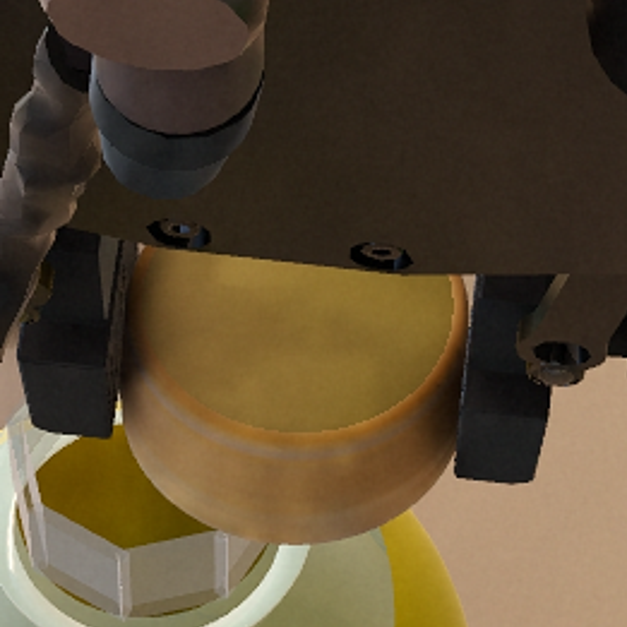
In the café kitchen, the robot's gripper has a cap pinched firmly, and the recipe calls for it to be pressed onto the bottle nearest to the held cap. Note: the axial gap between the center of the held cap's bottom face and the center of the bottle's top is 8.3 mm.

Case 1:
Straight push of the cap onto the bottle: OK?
Not yet. Swing the cap's top 5 deg toward the camera, pivoting on its lower end. Shift the cap 13.5 mm left. Then slide it straight on.

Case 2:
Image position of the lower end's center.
[293, 400]

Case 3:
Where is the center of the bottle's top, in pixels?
[146, 438]

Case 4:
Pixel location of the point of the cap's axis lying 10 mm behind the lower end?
[296, 340]

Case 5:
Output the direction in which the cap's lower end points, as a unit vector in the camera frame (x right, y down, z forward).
[-0.12, 0.56, 0.82]

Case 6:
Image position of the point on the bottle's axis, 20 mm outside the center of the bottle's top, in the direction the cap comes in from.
[144, 335]

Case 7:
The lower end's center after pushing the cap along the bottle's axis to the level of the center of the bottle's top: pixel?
[292, 441]

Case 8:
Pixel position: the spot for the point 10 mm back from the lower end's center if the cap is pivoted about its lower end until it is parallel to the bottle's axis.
[295, 348]
